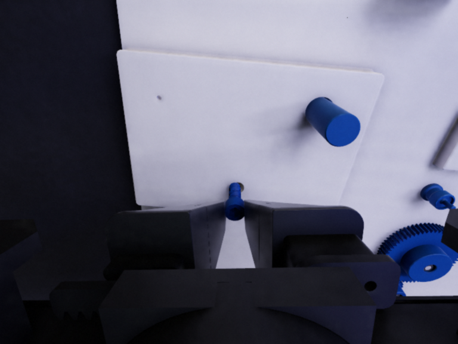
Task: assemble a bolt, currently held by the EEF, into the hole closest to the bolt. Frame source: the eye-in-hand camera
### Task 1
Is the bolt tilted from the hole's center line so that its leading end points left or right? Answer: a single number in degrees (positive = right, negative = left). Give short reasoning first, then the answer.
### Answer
Leading end at (234, 187)
20 mm back along its center line: (234, 204)
If it were straight, that would be at (234, 204)
The difference has a component of 0.3 px right
At about 1.59 px/mm, that's 0.3 / 1.59 = 0.2 mm
Its tail end leans asin(0.2 / 20) = 1° that way, so its leading end points left
Answer: -1

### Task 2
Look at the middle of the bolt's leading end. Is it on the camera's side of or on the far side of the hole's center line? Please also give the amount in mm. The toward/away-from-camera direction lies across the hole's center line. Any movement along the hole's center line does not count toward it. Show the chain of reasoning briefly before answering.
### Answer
Leading end at (234, 187), hole at (237, 187)
Gap along the axis ≈ 2.6 mm
Pushed straight in, it lands at (234, 185)
Its miss has a component of 2.5 px towards the camera
Scale that way ≈ 1.19 px/mm
Offset = 2.5 / 1.19 = 2.1 mm
Answer: Camera's side, 2.1 mm
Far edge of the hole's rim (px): (237, 193)
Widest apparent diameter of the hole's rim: 13 px
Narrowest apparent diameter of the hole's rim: 11 px
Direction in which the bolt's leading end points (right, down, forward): [0.02, -0.47, 0.88]
